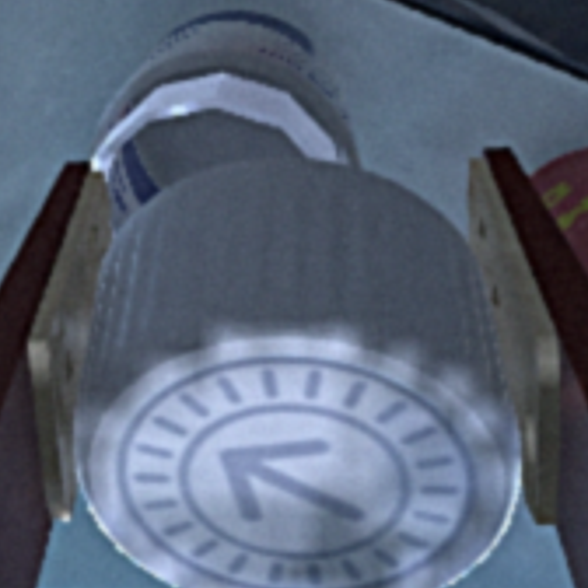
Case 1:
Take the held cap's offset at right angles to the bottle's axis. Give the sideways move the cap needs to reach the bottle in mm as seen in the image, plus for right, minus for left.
-11.1 mm
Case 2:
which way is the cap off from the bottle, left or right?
right
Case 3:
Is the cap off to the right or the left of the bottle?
It's off to the right.
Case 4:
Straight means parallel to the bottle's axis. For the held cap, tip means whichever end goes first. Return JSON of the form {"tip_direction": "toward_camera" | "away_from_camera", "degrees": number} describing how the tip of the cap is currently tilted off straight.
{"tip_direction": "toward_camera", "degrees": 23}
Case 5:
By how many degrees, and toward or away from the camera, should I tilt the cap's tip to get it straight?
23 degrees, away from the camera.
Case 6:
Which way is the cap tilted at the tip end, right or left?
Left
